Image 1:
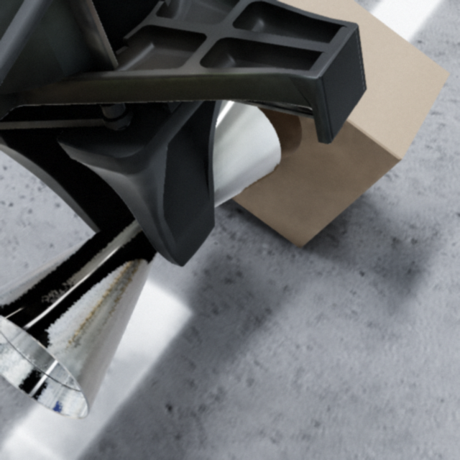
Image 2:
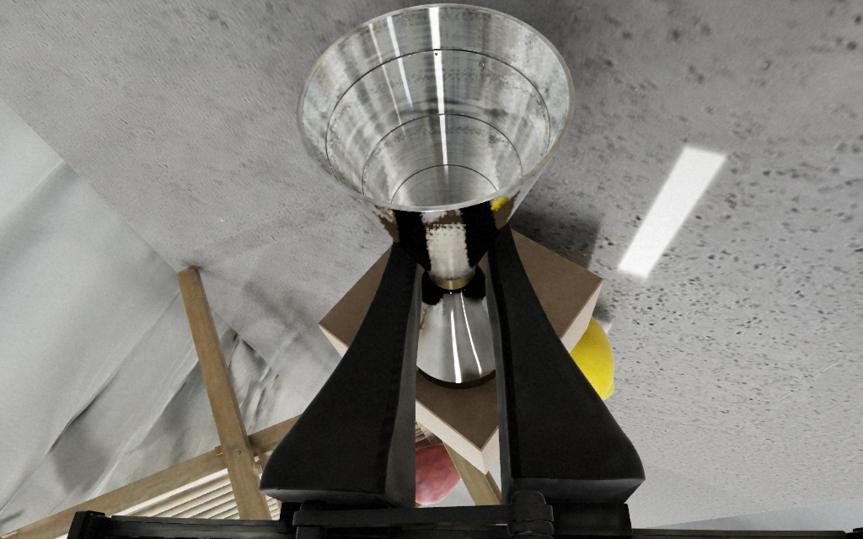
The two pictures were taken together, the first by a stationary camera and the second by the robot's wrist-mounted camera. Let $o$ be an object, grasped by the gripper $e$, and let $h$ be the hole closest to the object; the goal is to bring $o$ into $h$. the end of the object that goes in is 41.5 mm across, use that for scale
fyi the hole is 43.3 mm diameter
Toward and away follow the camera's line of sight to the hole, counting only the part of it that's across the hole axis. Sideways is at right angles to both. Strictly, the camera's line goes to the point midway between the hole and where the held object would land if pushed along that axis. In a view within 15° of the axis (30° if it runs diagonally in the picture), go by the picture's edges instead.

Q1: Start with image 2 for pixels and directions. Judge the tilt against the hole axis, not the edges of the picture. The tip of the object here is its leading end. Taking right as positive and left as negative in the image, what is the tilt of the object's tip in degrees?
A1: -2°

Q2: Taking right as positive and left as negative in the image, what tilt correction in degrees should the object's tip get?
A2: 2°

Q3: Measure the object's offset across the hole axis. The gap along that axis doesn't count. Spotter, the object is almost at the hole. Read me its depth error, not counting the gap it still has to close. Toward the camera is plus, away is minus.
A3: +2.1 mm

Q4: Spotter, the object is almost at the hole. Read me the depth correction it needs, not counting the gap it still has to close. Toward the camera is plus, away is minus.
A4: -2.1 mm

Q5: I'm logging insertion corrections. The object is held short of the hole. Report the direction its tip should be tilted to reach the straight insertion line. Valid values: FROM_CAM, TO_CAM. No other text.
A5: TO_CAM

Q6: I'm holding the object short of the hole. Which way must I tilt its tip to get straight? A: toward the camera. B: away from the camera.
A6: A
